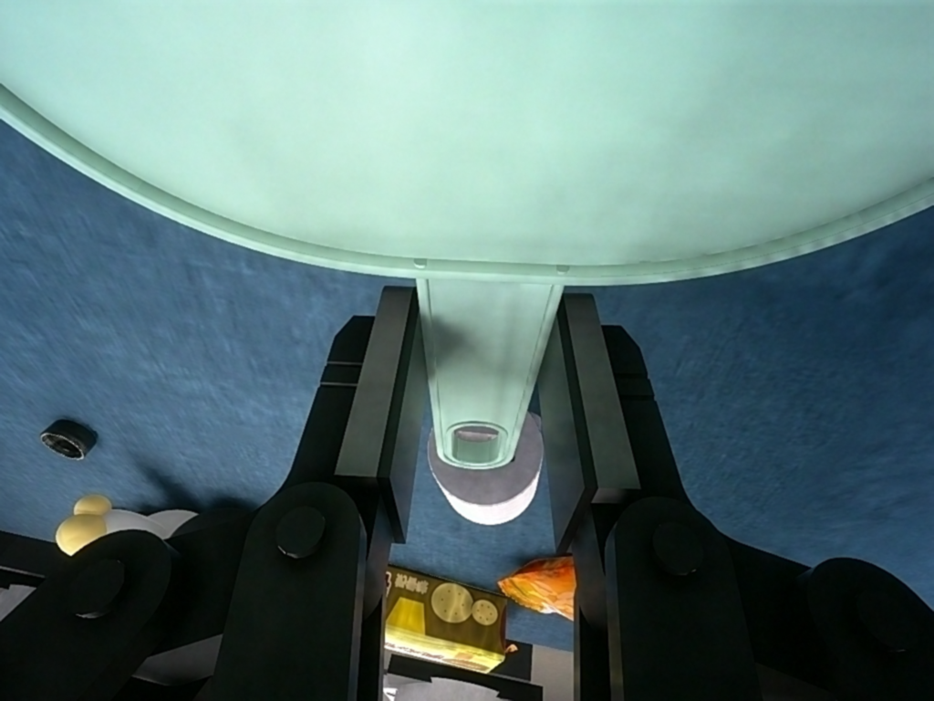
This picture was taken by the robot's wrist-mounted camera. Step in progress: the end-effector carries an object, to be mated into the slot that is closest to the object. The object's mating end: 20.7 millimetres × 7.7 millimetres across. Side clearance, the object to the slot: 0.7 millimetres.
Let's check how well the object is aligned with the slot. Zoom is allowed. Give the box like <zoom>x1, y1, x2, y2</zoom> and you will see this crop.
<zoom>350, 330, 630, 610</zoom>
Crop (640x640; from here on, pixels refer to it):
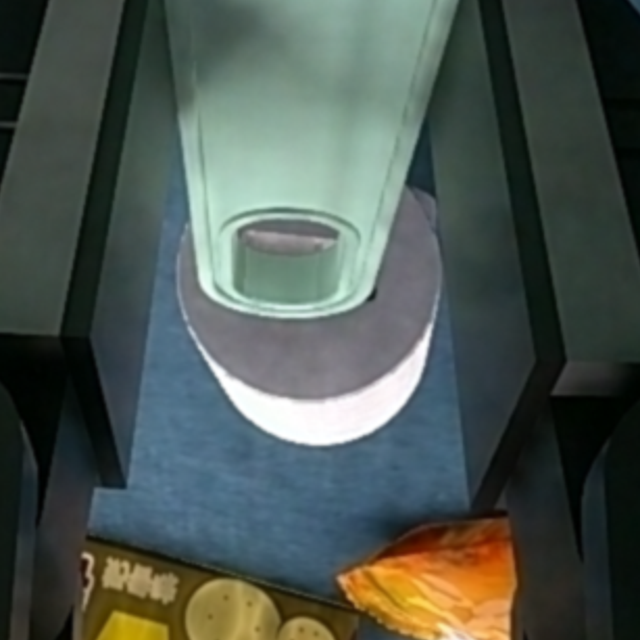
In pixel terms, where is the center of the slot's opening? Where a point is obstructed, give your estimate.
(307, 264)
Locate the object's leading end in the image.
(283, 291)
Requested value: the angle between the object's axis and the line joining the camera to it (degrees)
22
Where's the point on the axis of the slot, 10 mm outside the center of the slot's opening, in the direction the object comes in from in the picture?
(304, 244)
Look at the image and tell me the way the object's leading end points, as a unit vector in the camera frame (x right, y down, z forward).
[-0.02, 0.57, 0.82]
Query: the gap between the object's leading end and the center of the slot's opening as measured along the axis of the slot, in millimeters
30.3
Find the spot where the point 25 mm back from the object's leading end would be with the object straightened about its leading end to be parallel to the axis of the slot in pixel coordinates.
(267, 225)
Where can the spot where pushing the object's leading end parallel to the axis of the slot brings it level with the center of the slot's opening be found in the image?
(297, 346)
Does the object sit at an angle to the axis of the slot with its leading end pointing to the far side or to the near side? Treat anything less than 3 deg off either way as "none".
near side
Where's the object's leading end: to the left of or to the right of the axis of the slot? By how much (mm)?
4.0 mm left
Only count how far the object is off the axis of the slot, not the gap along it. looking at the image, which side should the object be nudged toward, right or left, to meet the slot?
right
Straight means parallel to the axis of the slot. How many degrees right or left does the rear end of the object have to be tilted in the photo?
7° left.
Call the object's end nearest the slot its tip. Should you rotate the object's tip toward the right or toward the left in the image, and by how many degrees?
Toward the right, 7°
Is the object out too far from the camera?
No
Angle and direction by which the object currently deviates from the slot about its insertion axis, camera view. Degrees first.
6° counterclockwise
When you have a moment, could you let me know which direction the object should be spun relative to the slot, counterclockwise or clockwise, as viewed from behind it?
Clockwise
